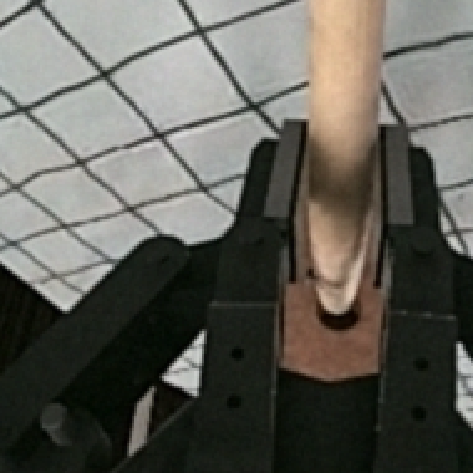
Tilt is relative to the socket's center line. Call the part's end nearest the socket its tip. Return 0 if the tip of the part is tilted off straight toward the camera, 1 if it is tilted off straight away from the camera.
0
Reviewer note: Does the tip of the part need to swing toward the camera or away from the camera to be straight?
The tip needs to swing 4.1° away from the camera.
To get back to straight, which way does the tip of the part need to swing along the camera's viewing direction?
Away from the camera
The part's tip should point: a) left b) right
b
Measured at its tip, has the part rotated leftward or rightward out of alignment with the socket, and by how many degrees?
Leftward, 1.7°
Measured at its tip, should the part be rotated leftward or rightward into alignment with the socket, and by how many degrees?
Rightward, 1.7°
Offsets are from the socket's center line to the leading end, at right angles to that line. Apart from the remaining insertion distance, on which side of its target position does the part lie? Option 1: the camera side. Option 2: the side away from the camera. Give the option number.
1
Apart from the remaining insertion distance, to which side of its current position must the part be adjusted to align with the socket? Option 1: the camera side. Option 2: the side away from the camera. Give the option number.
2
